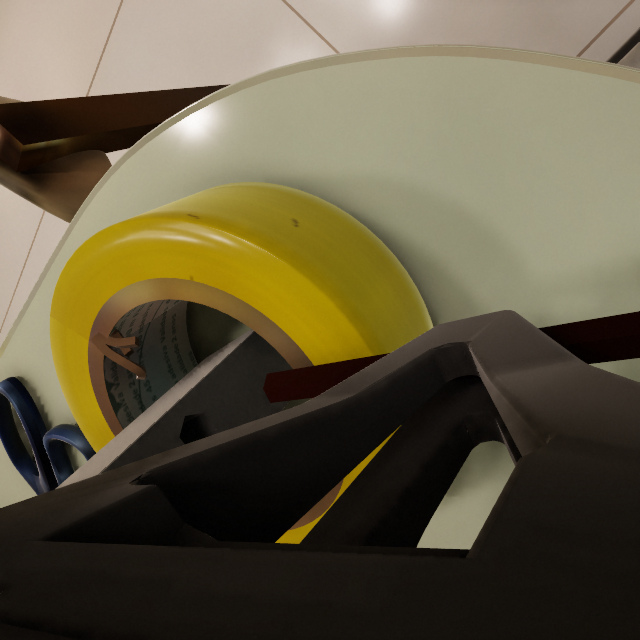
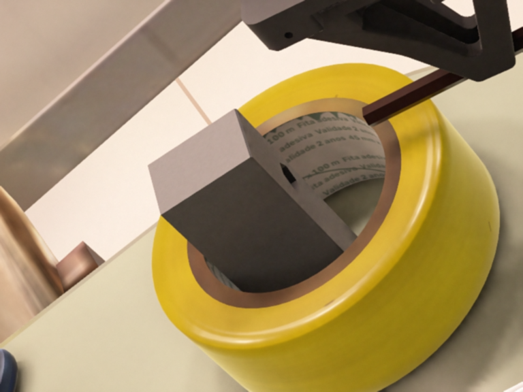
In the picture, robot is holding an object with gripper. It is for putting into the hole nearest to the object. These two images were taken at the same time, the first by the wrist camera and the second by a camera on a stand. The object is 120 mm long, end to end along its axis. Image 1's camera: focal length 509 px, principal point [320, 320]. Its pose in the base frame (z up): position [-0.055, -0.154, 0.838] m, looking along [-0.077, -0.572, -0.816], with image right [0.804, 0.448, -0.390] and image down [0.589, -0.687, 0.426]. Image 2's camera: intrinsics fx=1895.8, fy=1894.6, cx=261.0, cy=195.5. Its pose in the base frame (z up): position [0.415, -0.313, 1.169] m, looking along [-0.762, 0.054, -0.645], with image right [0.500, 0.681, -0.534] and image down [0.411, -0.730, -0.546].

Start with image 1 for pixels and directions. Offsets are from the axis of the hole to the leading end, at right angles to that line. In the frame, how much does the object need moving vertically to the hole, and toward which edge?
1.7 mm, toward the bottom edge
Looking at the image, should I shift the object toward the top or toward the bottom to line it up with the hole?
Shift it toward the bottom of the image.
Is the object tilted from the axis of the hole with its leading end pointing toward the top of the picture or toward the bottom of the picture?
up
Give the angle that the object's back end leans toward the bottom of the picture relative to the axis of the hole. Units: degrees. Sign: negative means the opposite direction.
14
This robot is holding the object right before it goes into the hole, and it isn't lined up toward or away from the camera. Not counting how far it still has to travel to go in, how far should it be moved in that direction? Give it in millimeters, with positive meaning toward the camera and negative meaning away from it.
-2.4 mm
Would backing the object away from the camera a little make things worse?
No
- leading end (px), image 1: [273, 387]
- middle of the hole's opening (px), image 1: [198, 433]
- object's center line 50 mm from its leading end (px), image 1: [492, 356]
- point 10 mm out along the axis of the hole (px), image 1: [221, 421]
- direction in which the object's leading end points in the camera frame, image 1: [-0.80, 0.18, 0.57]
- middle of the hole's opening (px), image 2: [290, 177]
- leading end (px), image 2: [367, 117]
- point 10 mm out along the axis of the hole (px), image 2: [314, 161]
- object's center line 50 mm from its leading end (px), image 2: [495, 53]
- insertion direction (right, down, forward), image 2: [-0.82, 0.52, 0.24]
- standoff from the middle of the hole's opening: 33.5 mm
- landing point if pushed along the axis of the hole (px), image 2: [285, 169]
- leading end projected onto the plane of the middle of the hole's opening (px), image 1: [189, 431]
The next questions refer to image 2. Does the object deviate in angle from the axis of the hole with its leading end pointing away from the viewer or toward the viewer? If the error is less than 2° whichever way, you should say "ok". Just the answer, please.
away
